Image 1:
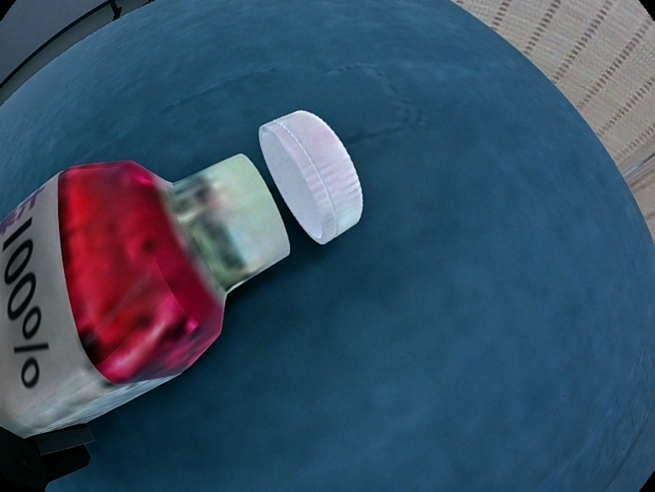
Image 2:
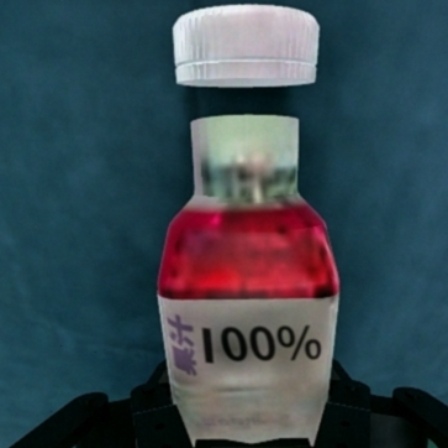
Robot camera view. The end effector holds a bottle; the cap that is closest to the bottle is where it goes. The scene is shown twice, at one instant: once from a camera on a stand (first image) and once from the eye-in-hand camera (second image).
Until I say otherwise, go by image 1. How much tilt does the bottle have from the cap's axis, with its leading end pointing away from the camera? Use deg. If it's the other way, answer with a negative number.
7

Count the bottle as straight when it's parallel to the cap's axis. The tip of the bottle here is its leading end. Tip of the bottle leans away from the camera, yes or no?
Yes

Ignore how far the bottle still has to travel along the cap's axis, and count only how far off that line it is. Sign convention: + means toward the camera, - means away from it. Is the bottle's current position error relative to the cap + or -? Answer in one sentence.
The error is -.

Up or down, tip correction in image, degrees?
Up 2°

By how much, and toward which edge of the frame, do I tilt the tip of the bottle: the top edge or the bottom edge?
2° toward the top edge
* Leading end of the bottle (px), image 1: (261, 205)
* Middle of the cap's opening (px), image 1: (290, 186)
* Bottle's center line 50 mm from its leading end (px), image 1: (117, 287)
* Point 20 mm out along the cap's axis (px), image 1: (229, 220)
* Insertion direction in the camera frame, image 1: [0.84, -0.50, 0.21]
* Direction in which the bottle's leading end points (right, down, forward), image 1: [0.81, -0.47, 0.34]
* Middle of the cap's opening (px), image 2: (245, 82)
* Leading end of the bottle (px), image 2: (244, 121)
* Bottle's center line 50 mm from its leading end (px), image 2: (246, 272)
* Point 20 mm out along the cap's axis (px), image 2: (245, 158)
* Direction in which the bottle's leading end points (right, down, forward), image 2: [-0.02, -0.91, -0.42]
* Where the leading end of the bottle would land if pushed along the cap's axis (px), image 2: (244, 82)
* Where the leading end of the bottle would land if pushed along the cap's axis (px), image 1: (290, 189)

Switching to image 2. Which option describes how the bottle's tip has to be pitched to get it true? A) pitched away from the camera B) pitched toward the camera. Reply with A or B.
B

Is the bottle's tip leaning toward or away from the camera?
It's leaning away from the camera.
